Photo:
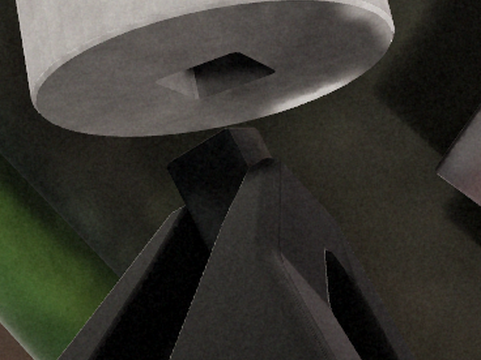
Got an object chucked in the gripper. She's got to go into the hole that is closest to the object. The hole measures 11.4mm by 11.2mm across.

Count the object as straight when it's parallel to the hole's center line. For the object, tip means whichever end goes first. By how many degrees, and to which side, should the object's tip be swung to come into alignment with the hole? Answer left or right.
16 degrees, right
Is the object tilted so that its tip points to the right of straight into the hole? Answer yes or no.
no
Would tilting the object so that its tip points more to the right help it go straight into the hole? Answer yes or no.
yes
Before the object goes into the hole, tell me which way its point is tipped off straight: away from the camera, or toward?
Toward
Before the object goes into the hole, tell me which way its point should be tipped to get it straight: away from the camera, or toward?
Away
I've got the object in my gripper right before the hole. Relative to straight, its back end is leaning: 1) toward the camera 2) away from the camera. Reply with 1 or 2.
2
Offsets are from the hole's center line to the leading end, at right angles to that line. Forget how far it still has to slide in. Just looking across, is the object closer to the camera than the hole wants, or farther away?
farther away
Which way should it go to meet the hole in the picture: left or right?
Right
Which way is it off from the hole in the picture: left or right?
Left
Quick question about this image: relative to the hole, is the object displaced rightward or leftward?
It's displaced leftward.
